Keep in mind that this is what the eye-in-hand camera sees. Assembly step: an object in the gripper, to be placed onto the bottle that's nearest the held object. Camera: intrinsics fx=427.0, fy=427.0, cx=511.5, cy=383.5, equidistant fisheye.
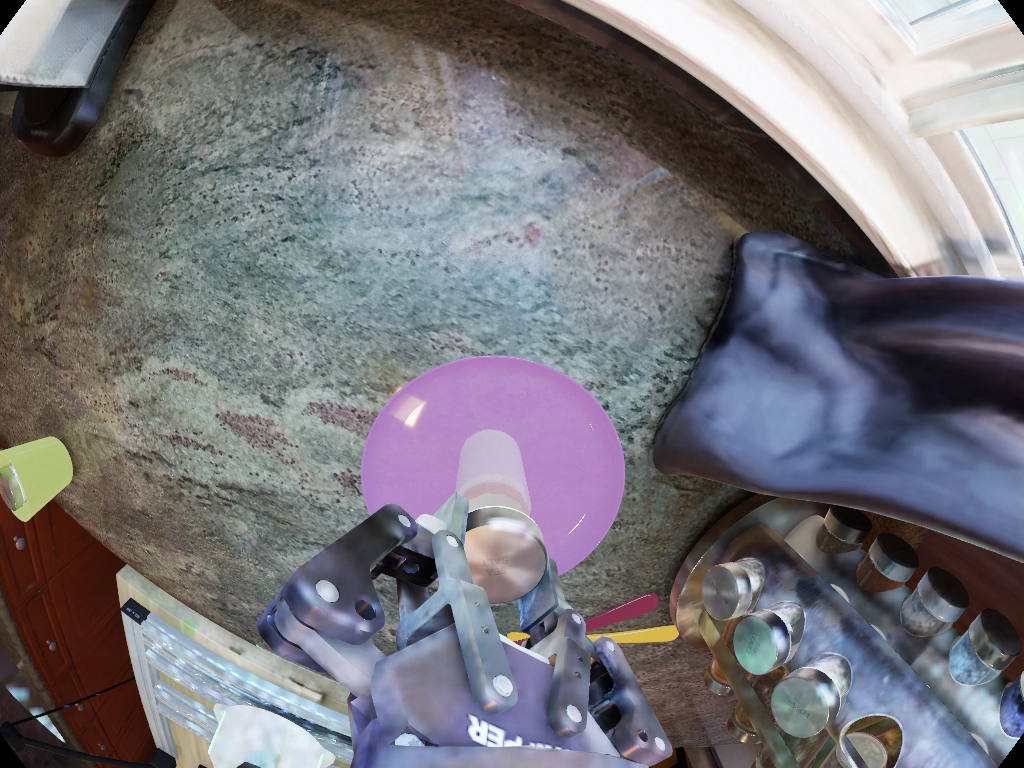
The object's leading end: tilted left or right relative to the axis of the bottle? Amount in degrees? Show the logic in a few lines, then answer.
Leading end at [494, 548]
10 mm back along its center line: [495, 561]
If it were straight, that would be at [494, 561]
The difference has a component of 0.4 px right
At about 2.34 px/mm, that's 0.4 / 2.34 = 0.2 mm
Its tail end leans asin(0.2 / 10) = 1° that way, so its leading end points left
Answer: Left, 1 degree
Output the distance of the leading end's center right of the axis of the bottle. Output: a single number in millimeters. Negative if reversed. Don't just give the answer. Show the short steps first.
Leading end at [494, 548], bottle at [492, 522]
Gap along the axis ≈ 32.1 mm
Pushed straight on, it lands at [492, 512]
Its miss has a component of 0.7 px right
Scale that way ≈ 1.94 px/mm
Offset = 0.7 / 1.94 = 0.4 mm
Answer: 0.4
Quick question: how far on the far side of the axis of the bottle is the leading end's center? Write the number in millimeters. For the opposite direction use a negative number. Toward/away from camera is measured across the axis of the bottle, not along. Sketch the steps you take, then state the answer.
Leading end at [494, 548], bottle at [492, 522]
Gap along the axis ≈ 32.1 mm
Pushed straight on, it lands at [492, 512]
Its miss has a component of 10.2 px towards the camera
Scale that way ≈ 1.63 px/mm
Offset = 10.2 / 1.63 = 6.3 mm
Answer: -6.3
